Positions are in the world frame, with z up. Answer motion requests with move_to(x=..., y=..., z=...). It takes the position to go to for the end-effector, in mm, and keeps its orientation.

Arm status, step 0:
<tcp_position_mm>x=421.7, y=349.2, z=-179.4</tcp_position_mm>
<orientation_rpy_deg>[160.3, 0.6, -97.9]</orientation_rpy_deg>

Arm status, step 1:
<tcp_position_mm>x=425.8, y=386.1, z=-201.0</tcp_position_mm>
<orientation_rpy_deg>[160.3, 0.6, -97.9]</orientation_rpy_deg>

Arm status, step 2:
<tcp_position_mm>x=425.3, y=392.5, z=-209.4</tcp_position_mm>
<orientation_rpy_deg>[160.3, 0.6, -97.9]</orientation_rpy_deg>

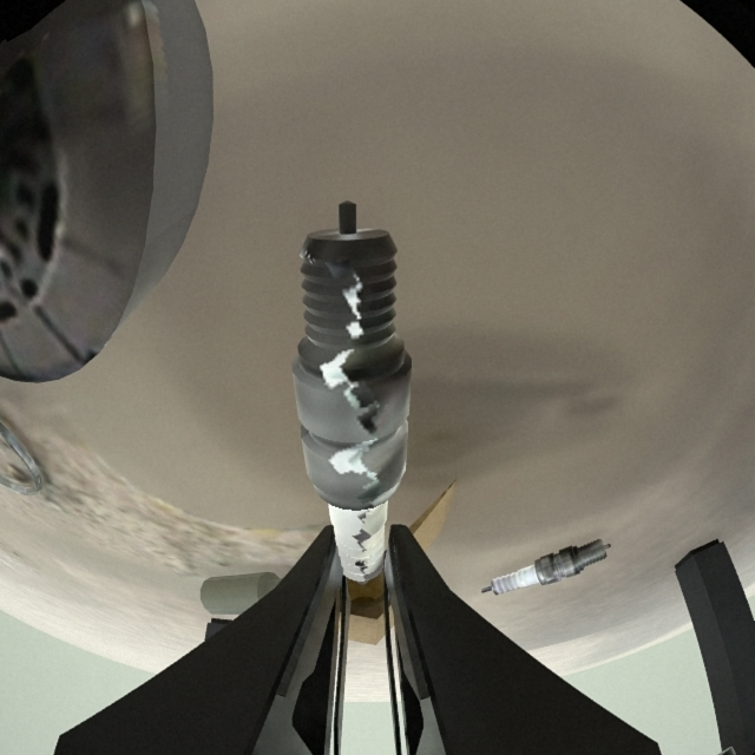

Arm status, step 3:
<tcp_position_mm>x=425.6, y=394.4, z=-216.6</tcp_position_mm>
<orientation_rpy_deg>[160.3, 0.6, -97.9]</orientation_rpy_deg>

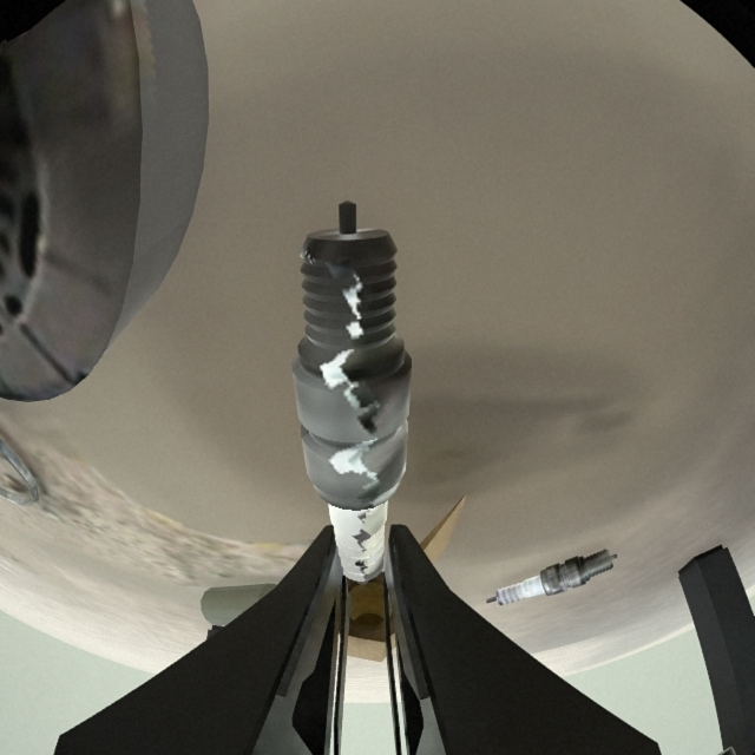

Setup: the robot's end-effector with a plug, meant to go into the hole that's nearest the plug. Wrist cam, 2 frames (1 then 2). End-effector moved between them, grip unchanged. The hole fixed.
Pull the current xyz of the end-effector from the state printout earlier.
x=425.6, y=394.4, z=-216.6
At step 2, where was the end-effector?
x=425.3, y=392.5, z=-209.4
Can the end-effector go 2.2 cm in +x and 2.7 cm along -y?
move_to(x=447.6, y=367.4, z=-216.6)
